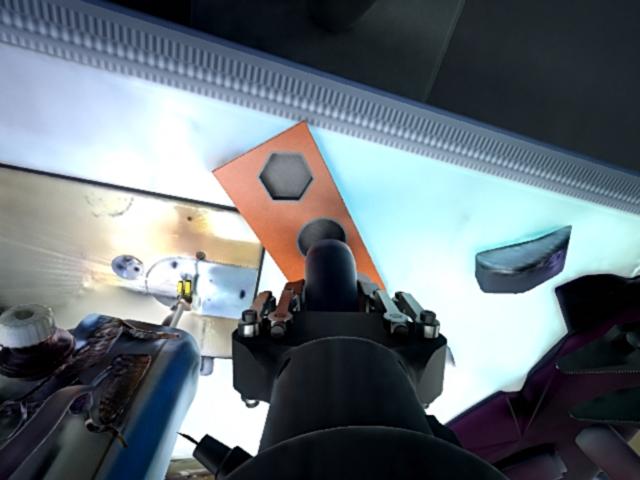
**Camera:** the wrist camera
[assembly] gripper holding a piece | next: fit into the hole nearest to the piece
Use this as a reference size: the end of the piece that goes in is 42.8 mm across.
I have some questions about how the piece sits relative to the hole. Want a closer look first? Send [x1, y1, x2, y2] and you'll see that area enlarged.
[240, 190, 410, 360]
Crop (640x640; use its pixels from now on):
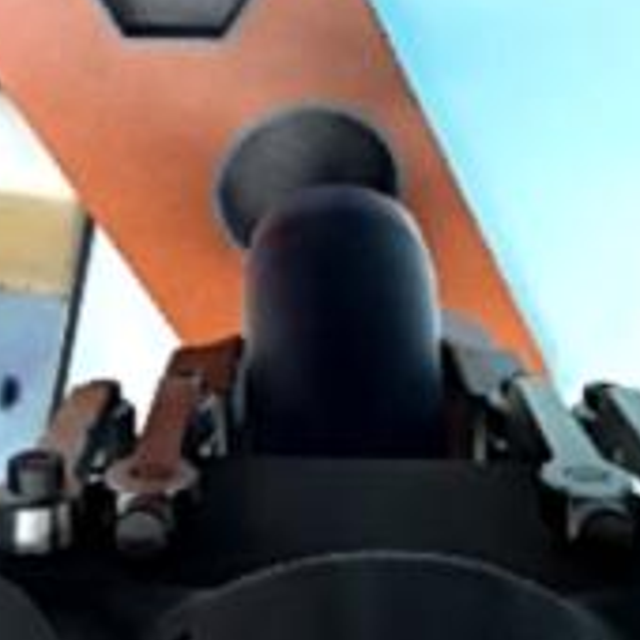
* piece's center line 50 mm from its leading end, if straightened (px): [374, 376]
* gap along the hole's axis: 11 mm
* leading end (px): [336, 248]
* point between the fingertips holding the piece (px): [339, 346]
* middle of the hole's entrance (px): [309, 192]
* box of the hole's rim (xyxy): [219, 109, 397, 269]
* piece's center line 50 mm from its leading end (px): [343, 412]
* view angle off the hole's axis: 28°
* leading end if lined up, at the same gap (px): [315, 214]

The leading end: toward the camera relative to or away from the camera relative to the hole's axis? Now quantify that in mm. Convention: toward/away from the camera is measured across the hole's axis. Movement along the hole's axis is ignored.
away, 10 mm

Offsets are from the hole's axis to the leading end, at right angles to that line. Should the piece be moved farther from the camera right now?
No
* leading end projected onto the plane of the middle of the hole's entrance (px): [329, 225]

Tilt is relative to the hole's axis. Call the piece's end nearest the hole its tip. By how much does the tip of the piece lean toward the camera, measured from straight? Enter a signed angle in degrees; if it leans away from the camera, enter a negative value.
9°

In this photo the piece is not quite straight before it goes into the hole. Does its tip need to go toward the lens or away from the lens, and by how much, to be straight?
Away from the lens, 9°
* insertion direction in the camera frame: [-0.12, -0.45, 0.88]

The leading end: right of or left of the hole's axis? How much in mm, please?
right, 3 mm
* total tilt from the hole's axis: 13°
